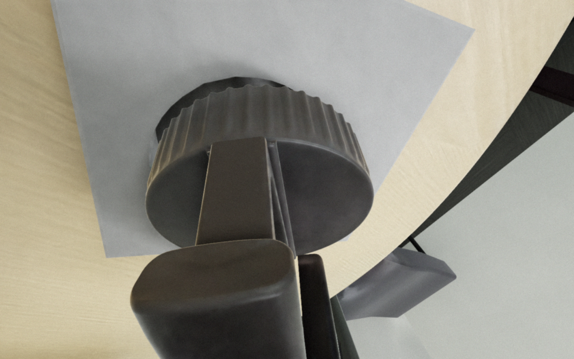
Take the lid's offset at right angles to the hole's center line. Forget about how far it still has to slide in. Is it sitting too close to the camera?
Yes
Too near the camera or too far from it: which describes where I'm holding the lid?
Too near the camera.
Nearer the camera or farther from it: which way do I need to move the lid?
Farther from it.
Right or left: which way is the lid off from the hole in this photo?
It's off to the right.
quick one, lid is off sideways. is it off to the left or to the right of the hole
to the right
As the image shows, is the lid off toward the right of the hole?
Yes
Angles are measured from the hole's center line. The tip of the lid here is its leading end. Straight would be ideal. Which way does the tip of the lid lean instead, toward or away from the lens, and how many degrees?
Toward the lens, 10°
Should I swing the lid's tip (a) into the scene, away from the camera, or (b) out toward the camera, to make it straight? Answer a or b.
a
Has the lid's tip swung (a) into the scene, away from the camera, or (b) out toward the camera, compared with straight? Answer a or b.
b
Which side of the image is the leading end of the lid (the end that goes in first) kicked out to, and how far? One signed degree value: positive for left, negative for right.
-12°
